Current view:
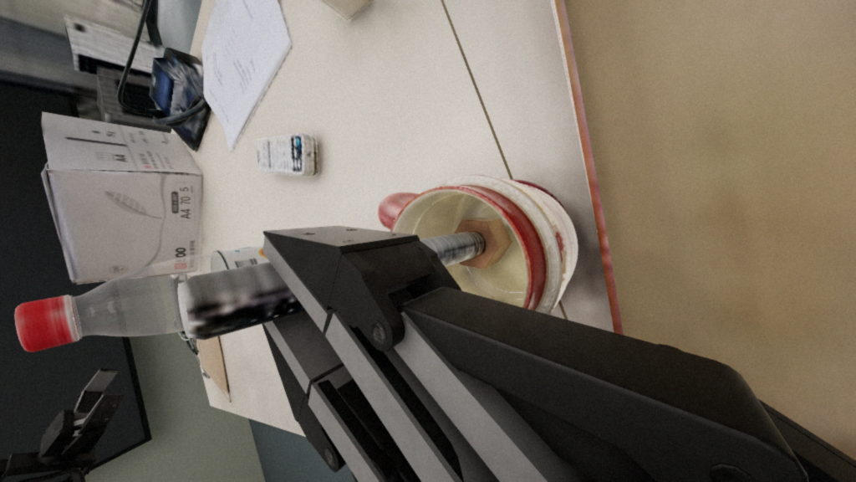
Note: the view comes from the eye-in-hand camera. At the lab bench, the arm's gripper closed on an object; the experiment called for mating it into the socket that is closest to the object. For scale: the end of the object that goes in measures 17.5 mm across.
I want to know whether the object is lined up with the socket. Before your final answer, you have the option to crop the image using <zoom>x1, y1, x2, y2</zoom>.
<zoom>420, 190, 520, 290</zoom>
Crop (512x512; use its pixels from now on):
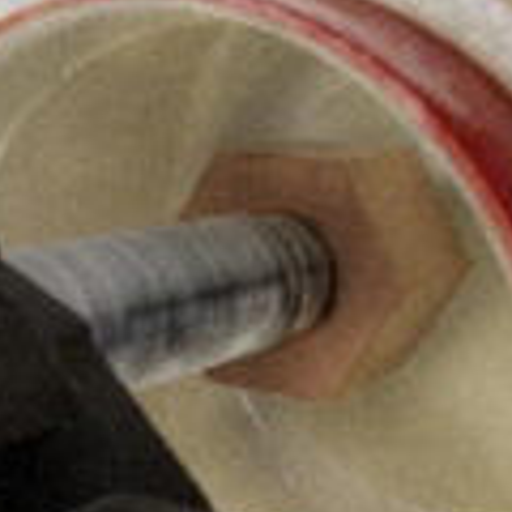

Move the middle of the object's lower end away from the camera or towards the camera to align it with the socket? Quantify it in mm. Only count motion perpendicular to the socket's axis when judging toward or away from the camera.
2.2 mm away

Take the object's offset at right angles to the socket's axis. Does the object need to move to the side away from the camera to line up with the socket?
Yes

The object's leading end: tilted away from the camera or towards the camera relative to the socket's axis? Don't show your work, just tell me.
Towards

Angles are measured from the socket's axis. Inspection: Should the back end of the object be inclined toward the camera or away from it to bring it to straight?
The back end should be inclined 2° toward the camera.

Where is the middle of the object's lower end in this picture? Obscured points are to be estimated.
[281, 273]

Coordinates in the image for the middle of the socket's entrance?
[269, 276]

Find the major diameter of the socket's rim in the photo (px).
147

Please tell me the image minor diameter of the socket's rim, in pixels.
130

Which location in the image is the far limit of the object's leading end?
[234, 288]

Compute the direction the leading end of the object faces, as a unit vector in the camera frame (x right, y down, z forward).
[0.64, -0.11, 0.76]

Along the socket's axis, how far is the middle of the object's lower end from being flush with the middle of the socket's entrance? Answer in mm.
0.9 mm

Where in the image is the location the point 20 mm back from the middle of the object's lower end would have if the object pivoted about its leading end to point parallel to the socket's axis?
[206, 296]

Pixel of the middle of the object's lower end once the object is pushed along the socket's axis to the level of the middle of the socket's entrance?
[284, 272]
